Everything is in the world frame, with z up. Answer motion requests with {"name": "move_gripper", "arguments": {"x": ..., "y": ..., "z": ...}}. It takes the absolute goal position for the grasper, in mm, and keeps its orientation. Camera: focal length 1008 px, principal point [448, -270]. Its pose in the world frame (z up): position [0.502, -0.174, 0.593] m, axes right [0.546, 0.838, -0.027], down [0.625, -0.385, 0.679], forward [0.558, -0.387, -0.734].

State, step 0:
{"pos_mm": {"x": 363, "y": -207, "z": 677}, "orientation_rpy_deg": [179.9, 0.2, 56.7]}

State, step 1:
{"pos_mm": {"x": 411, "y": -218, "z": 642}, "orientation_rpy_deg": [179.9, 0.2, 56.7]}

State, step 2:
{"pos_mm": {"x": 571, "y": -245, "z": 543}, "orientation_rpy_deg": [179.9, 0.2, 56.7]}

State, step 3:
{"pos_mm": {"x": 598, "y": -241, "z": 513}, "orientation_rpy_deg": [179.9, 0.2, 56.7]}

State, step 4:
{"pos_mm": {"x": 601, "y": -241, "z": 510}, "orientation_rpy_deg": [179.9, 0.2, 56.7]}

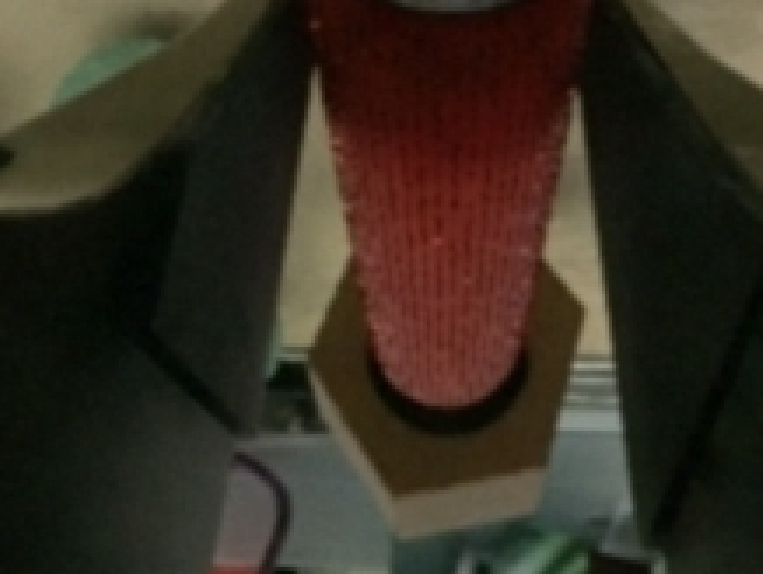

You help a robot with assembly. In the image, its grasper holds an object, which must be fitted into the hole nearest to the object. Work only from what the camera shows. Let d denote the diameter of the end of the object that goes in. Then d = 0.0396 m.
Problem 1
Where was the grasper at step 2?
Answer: {"x": 571, "y": -245, "z": 543}

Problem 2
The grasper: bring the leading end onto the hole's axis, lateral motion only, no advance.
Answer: {"name": "move_gripper", "arguments": {"x": 601, "y": -241, "z": 507}}

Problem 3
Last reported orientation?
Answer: [179.9, 0.2, 56.7]

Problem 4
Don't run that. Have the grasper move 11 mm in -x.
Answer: {"name": "move_gripper", "arguments": {"x": 590, "y": -241, "z": 510}}
